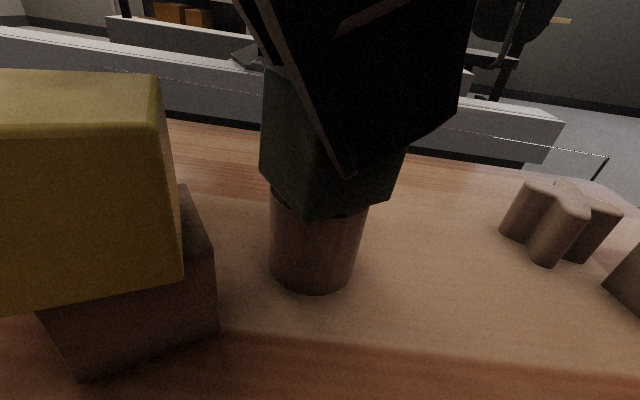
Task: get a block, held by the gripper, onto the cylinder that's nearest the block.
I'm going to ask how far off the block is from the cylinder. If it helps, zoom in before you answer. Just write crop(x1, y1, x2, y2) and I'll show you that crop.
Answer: crop(220, 100, 400, 280)
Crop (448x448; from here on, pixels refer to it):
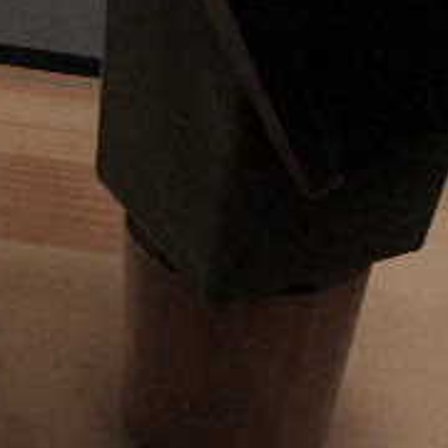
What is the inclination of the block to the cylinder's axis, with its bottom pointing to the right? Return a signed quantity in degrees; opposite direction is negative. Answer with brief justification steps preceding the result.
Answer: Bottom at [256, 211]
10 mm back along its center line: [272, 130]
If it were straight, that would be at [269, 129]
The difference has a component of 2.5 px to the right
At about 9.55 px/mm, that's 2.5 / 9.55 = 0.3 mm
Its tail end leans asin(0.3 / 10) = 2° that way, so its bottom points to the left
Answer: -2
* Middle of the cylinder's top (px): [251, 220]
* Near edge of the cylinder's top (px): [239, 295]
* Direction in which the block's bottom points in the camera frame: [-0.15, 0.82, 0.55]
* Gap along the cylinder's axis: 1.2 mm
